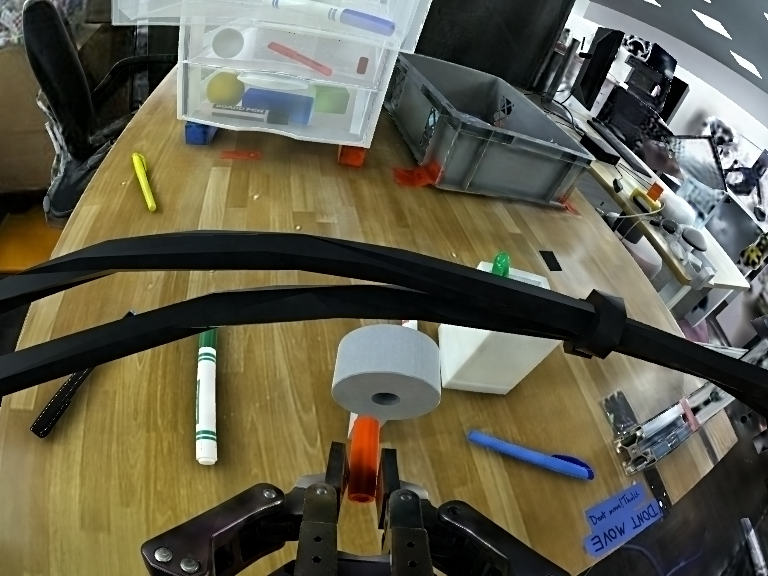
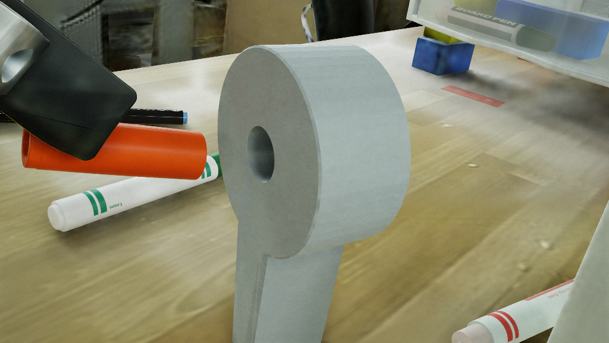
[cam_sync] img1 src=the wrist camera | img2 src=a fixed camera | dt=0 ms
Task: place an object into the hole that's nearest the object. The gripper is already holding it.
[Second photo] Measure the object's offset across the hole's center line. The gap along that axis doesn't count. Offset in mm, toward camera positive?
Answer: -9.4 mm
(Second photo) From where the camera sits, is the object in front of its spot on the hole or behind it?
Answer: behind
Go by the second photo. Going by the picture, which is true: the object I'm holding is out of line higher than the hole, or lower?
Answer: higher
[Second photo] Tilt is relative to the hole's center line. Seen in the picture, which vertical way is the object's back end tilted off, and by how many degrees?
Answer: Up, 11°
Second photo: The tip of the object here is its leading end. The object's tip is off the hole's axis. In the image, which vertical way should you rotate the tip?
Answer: Up
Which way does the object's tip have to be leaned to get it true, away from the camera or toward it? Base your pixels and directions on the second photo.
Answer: Toward
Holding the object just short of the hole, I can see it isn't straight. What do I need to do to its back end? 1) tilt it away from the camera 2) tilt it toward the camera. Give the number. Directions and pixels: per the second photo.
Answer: 1
